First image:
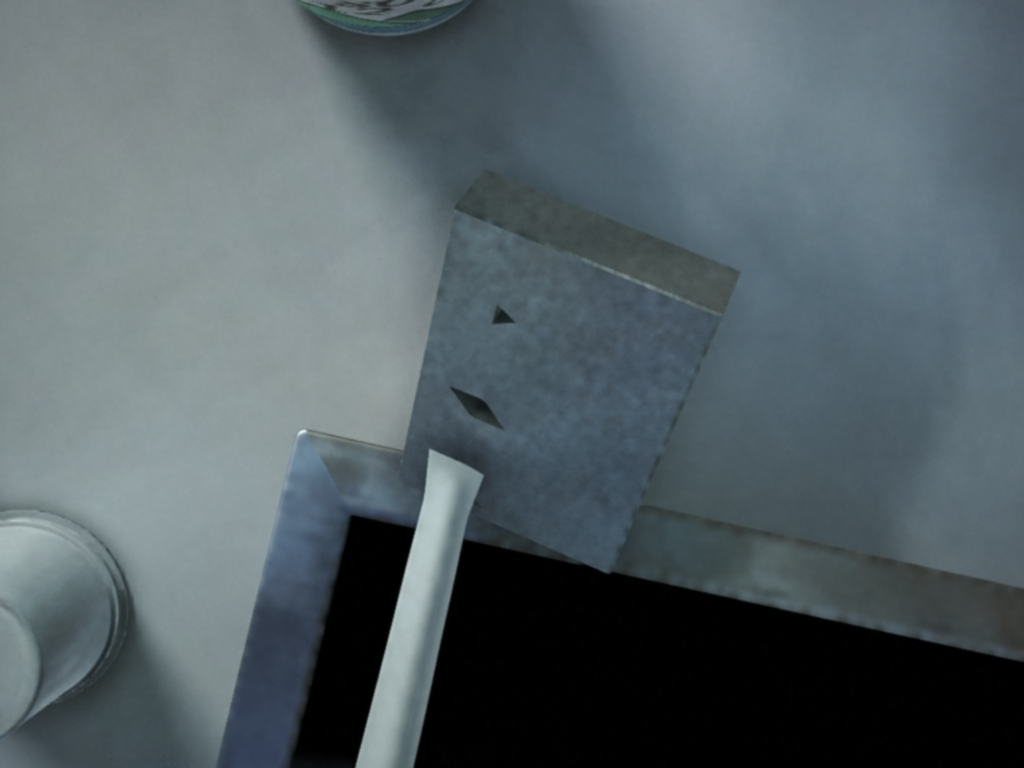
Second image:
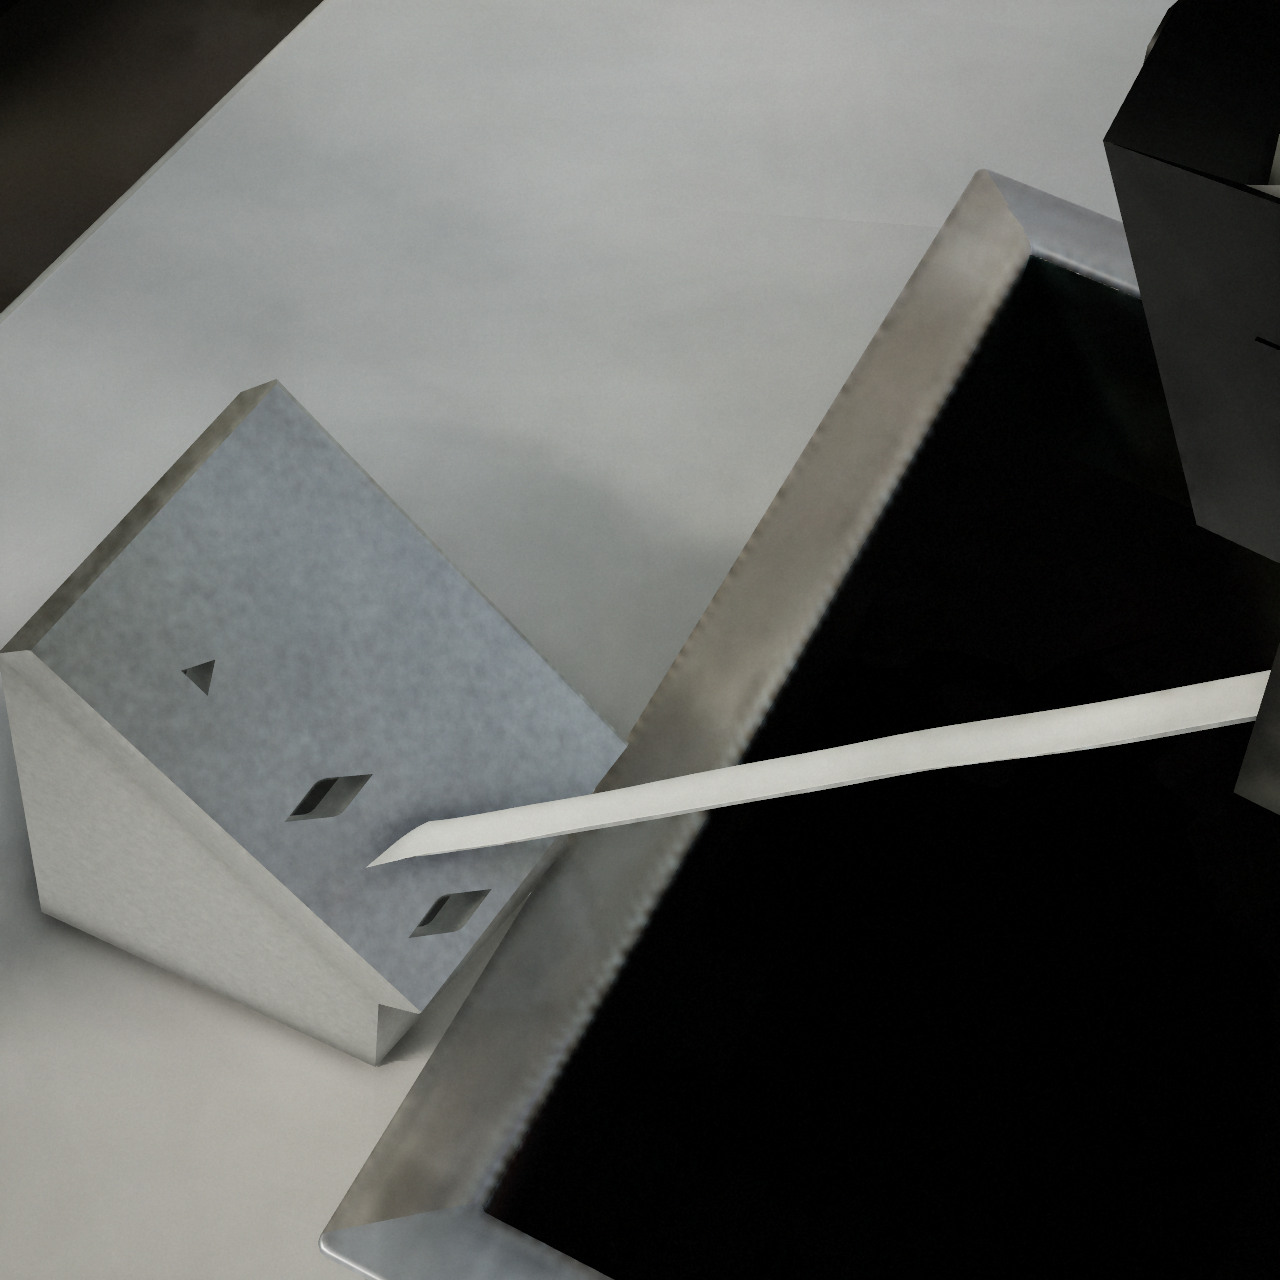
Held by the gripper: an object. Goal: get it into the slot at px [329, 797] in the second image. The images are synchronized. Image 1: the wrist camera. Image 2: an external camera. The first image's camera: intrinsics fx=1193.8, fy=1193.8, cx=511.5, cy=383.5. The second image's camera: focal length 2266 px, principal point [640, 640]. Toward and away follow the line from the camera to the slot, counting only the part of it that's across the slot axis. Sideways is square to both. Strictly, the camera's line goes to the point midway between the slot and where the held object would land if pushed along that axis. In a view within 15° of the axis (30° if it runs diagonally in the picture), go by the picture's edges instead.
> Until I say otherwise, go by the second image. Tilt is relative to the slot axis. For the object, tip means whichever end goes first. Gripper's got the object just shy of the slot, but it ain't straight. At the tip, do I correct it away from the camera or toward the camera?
Away
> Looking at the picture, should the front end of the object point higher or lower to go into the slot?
higher
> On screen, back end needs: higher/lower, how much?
Lower, 8.8°
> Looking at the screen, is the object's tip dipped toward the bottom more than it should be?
Yes
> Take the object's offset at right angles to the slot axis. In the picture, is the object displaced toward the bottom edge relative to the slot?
Yes
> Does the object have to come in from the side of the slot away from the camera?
Yes
